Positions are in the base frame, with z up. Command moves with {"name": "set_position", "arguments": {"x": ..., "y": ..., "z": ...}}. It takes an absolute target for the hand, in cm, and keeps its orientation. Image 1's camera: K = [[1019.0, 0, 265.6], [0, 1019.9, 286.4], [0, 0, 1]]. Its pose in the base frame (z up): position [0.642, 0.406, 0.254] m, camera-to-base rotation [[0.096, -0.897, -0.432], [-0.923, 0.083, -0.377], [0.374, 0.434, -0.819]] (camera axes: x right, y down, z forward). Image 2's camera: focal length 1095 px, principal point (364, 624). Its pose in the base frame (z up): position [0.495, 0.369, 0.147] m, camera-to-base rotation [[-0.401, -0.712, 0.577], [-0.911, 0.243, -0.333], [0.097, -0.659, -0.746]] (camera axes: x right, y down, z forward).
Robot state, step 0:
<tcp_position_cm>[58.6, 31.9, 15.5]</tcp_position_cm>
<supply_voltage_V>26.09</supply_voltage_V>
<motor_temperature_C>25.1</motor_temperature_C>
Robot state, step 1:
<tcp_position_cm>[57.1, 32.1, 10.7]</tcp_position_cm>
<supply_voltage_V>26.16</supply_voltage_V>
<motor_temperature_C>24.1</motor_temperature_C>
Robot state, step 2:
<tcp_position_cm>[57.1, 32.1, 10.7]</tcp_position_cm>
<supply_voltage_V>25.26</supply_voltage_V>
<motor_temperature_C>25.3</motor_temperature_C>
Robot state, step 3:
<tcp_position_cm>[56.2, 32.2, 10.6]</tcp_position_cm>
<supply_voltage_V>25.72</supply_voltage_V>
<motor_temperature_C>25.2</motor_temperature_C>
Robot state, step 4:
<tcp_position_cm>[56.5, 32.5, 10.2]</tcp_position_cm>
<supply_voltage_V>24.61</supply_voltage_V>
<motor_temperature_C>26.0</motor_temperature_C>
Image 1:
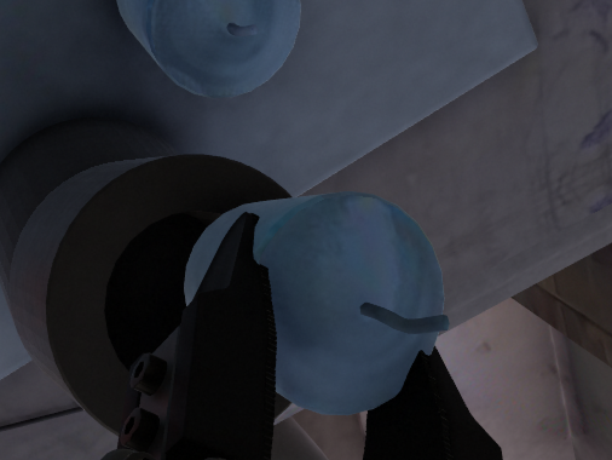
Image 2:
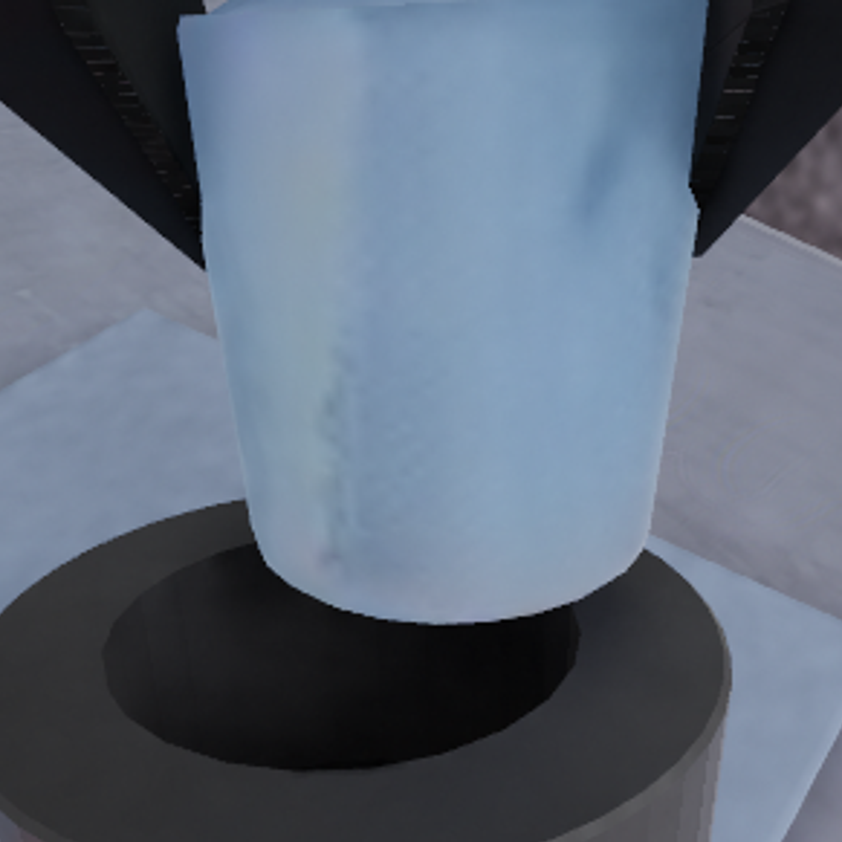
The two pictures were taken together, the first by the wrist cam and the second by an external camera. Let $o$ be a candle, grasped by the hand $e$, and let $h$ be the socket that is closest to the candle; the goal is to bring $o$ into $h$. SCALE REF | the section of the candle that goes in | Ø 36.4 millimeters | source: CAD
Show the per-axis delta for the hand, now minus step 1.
[-0.6, 0.4, -0.5]
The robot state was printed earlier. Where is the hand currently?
[56.5, 32.5, 10.2]
